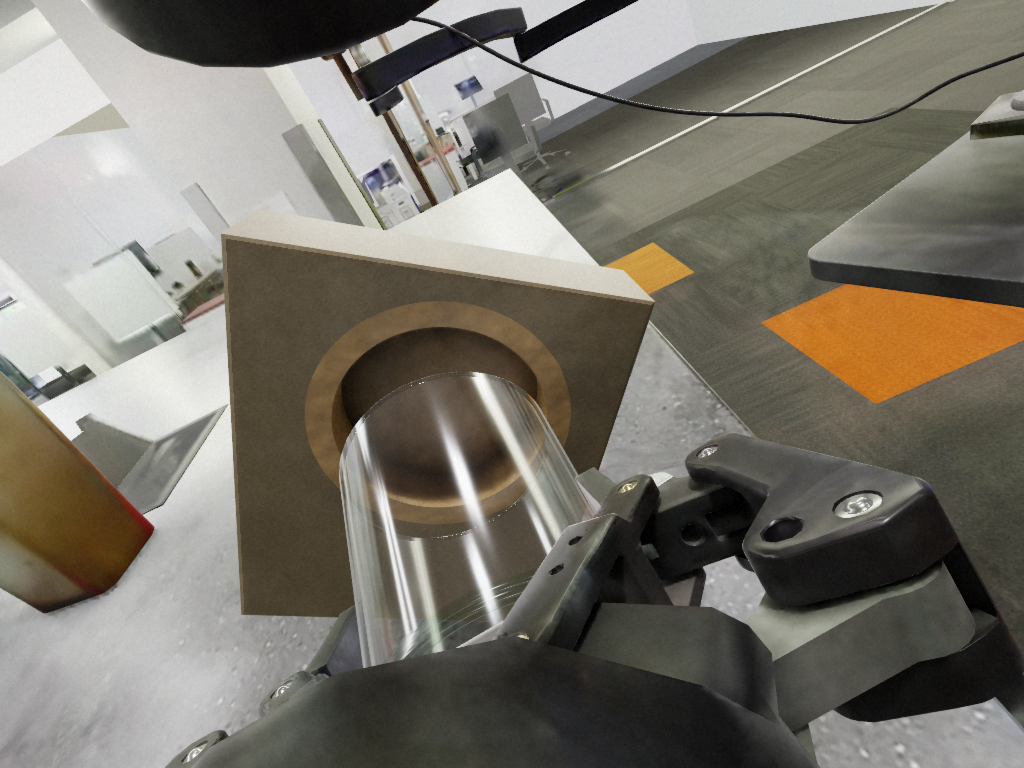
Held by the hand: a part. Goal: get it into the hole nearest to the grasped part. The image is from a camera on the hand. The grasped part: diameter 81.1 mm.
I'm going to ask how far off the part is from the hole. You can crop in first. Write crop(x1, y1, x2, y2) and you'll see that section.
crop(180, 190, 700, 710)
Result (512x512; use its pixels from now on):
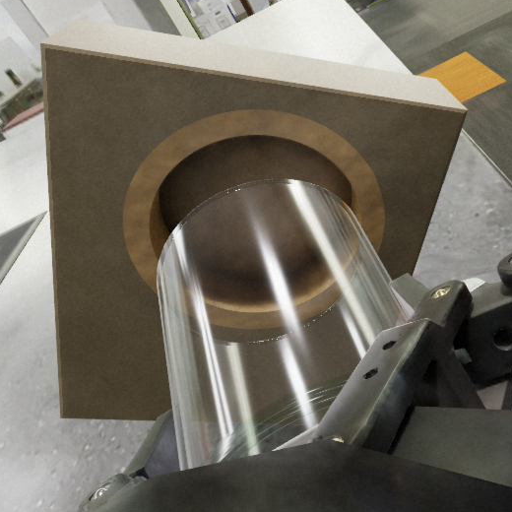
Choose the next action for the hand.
Swing the part's rear end 11.4 deg left and 2.8 deg toward the camera, pivoting on its leading end. Shift the part 2 mm left and 11 mm toward the camera. Then guide it straight in.
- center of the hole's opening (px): (258,231)
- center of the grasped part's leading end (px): (265,267)
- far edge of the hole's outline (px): (260,312)
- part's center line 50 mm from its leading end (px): (299,366)
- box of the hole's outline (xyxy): [149, 135, 361, 312]
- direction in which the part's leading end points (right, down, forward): [-0.31, -0.51, 0.80]
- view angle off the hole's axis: 33.1 deg
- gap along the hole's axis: 9 mm
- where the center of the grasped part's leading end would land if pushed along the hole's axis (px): (264,254)
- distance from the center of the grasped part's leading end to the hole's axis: 11 mm
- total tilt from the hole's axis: 11.7 deg
